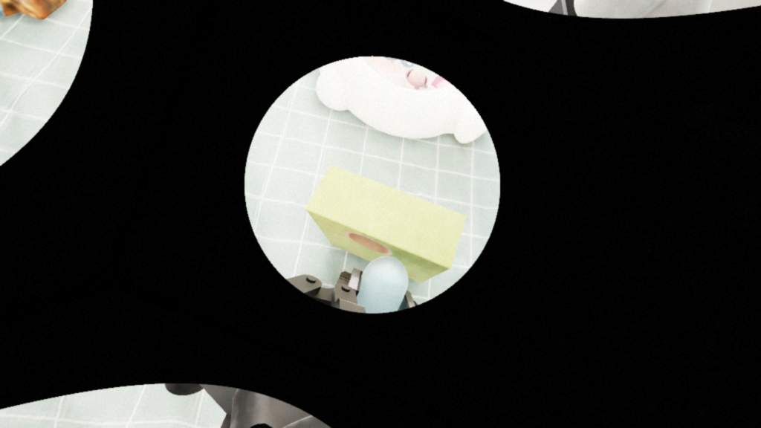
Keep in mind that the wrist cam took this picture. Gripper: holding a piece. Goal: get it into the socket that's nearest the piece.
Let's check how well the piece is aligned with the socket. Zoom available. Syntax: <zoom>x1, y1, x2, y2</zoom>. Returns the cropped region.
<zoom>270, 170, 480, 380</zoom>
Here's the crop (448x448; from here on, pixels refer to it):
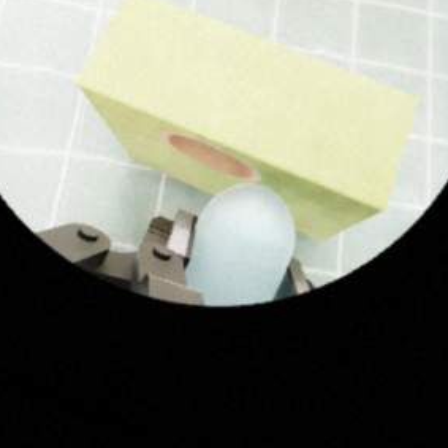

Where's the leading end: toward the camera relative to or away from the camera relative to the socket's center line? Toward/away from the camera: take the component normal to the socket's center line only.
toward

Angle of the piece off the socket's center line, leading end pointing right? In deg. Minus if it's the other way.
1

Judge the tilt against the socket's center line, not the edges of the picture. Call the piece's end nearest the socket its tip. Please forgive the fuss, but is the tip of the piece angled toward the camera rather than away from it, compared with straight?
Yes

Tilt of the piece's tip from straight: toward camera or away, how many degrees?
Toward, 23°

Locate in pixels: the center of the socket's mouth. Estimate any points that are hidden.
x=210, y=157

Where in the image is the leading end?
x=266, y=187

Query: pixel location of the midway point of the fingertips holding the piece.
x=226, y=267

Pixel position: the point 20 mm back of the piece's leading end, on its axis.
x=241, y=245

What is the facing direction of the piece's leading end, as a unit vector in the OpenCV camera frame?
[0.40, -0.91, -0.06]

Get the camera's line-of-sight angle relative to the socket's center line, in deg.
78°

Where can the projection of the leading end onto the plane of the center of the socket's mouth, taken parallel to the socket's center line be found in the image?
x=271, y=176

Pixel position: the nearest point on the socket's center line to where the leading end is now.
x=205, y=168

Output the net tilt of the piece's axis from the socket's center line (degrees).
23°
